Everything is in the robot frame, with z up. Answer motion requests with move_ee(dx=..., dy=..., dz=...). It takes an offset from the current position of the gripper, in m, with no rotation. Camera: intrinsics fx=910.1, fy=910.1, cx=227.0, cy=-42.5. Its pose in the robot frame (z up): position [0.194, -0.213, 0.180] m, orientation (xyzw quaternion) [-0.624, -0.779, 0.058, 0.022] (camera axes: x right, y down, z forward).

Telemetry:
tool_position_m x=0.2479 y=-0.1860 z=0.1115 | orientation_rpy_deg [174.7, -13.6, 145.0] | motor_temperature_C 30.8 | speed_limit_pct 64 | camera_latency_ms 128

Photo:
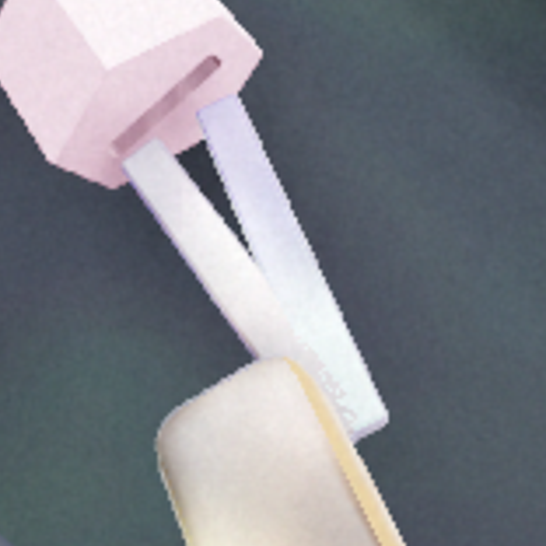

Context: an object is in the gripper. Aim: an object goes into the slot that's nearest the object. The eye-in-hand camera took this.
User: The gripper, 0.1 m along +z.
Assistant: move_ee(dx=0.0000, dy=0.0000, dz=0.1000)
